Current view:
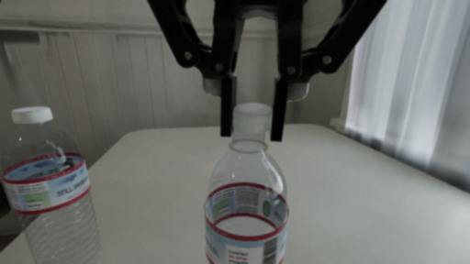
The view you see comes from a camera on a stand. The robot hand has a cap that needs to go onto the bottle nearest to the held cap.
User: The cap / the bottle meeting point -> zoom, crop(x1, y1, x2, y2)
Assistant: crop(210, 90, 310, 190)
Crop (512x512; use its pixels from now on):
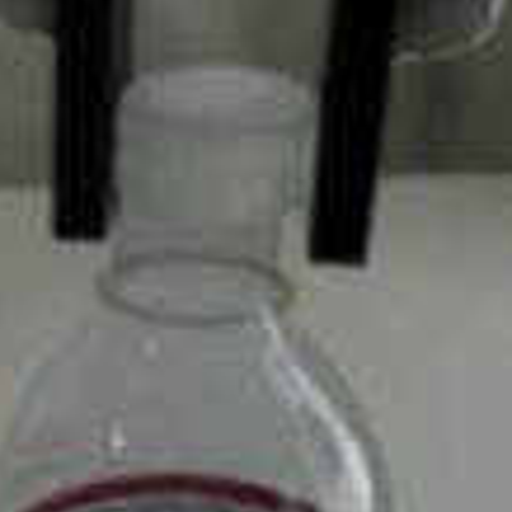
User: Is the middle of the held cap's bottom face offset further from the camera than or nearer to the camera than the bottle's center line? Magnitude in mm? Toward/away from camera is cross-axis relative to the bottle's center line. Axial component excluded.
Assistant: 3 mm further
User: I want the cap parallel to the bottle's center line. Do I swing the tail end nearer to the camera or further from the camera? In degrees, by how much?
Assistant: 10 deg further
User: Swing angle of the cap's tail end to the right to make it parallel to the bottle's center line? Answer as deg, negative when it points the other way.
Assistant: 0
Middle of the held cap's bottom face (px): (215, 177)
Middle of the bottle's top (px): (197, 213)
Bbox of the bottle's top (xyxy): [116, 191, 281, 239]
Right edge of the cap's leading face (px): (320, 181)
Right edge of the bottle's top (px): (281, 216)
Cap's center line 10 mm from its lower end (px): (218, 108)
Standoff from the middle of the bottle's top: 4 mm
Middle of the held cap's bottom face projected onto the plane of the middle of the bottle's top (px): (214, 209)
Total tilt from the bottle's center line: 10 deg
